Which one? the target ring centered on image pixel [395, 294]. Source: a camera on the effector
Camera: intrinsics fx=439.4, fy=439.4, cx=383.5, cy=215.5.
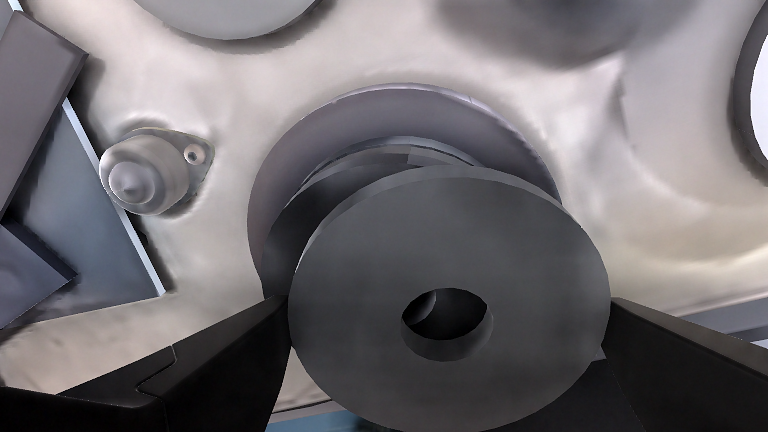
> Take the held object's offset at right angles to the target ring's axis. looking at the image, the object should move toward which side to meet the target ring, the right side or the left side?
the left side
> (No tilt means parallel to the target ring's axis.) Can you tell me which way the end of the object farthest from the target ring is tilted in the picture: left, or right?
Right
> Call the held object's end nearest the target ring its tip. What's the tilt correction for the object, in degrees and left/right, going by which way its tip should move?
5.1° right
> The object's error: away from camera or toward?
Toward the camera.
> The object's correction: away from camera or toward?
Away from the camera.
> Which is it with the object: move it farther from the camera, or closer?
Move it farther from the camera, 2.8 mm.
